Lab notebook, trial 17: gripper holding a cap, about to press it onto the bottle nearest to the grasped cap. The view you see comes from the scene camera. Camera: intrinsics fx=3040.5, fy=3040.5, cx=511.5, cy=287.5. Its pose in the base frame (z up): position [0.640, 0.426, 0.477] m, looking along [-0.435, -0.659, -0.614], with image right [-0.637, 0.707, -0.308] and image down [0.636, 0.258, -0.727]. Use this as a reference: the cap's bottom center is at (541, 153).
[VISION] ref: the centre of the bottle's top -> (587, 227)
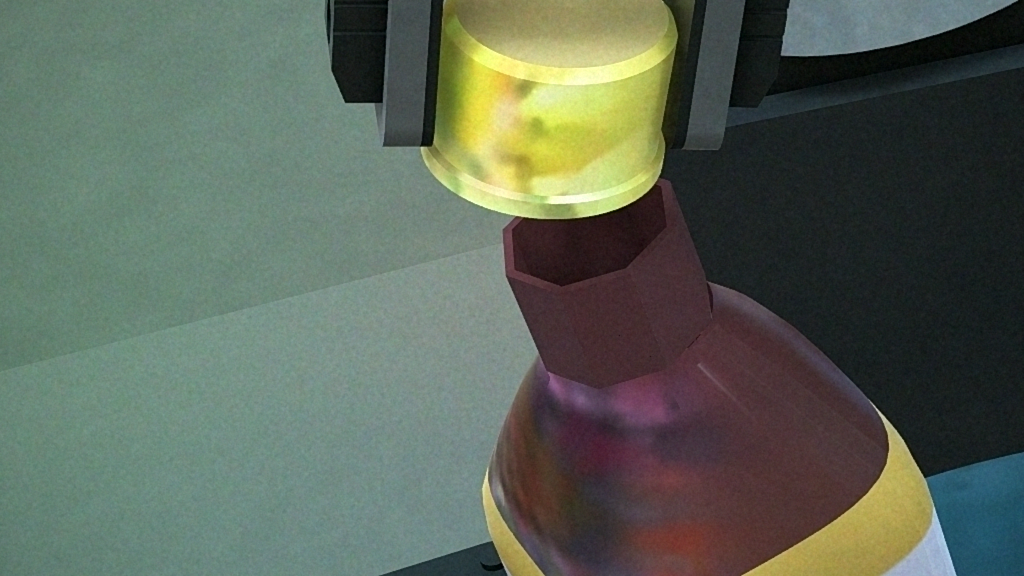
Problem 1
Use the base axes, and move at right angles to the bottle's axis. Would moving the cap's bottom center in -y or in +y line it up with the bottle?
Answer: -y
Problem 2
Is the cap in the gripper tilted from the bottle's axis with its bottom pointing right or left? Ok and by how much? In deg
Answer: Left, 23.4°
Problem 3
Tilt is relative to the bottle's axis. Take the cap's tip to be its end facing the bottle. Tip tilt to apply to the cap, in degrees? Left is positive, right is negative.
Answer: -23.4°
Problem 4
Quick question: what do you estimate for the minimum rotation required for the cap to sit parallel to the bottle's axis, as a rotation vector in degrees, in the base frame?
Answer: [15, 18, 0]
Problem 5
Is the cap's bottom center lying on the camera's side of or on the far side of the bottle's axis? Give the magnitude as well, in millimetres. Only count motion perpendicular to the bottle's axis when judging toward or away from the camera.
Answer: Camera's side, 12.7 mm
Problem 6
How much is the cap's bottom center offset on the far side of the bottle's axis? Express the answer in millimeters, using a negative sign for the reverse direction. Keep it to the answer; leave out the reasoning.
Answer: -12.7
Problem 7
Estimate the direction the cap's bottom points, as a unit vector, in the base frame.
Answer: [0.31, -0.25, -0.92]
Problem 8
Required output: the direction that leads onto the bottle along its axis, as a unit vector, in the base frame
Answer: [0.00, 0.00, -1.00]
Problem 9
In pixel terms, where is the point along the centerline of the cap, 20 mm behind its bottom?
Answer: (556, 29)
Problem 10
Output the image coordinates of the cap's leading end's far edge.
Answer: (516, 86)
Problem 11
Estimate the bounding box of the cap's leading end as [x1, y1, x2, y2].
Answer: [420, 87, 661, 222]
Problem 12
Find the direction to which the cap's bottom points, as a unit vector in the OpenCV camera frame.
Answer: [-0.09, 0.80, 0.59]
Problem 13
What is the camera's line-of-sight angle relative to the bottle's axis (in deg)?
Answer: 52.7°
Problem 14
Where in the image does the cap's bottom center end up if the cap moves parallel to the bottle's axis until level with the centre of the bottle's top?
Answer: (593, 283)
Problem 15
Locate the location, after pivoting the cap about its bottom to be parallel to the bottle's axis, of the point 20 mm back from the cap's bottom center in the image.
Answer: (496, 39)
